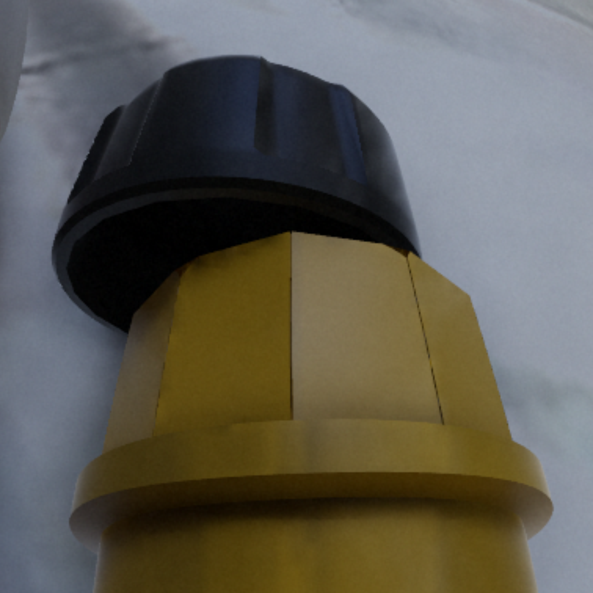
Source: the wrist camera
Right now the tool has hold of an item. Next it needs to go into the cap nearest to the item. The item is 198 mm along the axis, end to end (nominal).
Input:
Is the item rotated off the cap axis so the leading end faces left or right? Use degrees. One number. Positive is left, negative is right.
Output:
0

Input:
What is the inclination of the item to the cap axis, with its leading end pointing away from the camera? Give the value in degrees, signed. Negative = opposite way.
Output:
16

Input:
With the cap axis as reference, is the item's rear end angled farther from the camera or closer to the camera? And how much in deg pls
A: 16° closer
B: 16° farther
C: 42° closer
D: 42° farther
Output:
A

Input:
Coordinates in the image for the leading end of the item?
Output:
(305, 364)

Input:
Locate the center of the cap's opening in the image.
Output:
(235, 300)

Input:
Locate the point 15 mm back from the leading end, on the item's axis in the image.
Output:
(309, 470)

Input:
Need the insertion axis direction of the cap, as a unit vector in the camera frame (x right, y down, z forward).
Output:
[-0.03, -0.84, 0.54]

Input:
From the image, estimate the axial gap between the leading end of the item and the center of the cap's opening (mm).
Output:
9.3

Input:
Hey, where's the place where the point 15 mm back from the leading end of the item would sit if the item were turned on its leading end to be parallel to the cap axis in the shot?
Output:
(307, 478)

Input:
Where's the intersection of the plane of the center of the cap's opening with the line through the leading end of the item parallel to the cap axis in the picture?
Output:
(305, 301)

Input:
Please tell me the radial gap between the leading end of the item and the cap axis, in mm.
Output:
9.6
